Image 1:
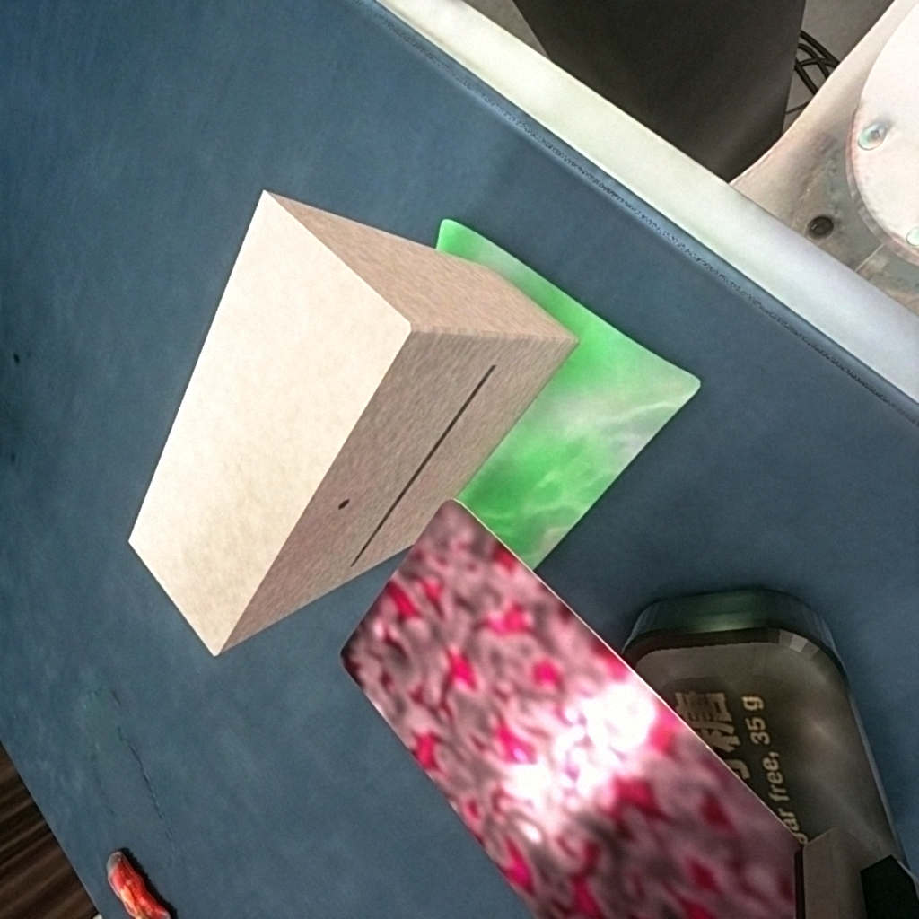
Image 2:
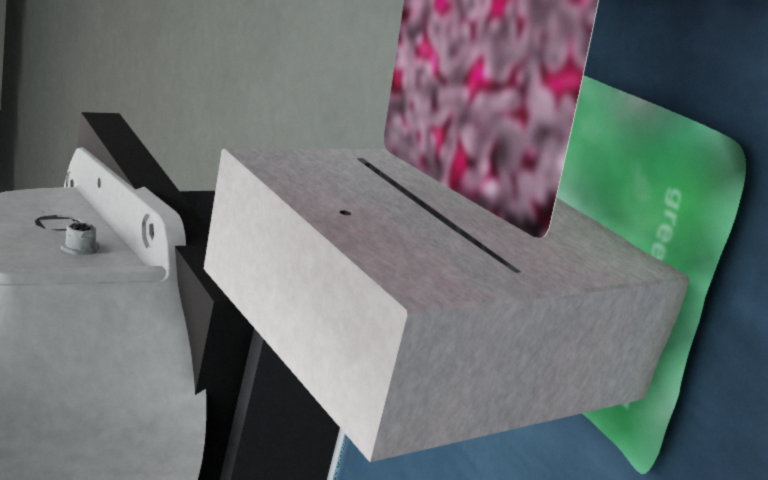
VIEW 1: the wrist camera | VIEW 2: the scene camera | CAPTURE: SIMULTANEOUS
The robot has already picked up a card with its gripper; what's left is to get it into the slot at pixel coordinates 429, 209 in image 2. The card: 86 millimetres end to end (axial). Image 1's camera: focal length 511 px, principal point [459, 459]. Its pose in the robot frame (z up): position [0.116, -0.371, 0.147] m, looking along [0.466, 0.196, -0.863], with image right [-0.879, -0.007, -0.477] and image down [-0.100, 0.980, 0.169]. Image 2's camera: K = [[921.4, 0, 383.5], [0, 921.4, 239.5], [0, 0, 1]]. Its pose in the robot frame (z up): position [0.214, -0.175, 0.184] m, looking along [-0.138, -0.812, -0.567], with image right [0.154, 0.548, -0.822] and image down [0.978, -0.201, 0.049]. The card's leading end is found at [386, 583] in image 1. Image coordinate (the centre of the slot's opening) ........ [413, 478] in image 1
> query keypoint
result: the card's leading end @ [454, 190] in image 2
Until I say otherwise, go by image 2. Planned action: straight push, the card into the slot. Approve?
No. Swing the card's rear end 5 deg right, pivoting on its leading end. Shift the card 4.4 mm left and 20.0 mm away from the camera. Then slide it straight in.
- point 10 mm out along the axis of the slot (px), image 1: [443, 509]
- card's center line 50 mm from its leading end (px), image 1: [553, 778]
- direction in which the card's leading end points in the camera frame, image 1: [-0.68, -0.65, 0.34]
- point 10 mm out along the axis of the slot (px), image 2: [439, 169]
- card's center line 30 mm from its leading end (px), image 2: [477, 48]
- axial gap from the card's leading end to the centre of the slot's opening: 12.7 mm
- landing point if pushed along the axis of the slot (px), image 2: [440, 245]
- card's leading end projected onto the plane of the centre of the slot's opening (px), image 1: [350, 542]
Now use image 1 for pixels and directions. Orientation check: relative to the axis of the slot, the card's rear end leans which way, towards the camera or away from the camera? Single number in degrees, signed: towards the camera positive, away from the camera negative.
5
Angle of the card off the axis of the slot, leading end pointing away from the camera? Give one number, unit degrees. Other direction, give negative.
5
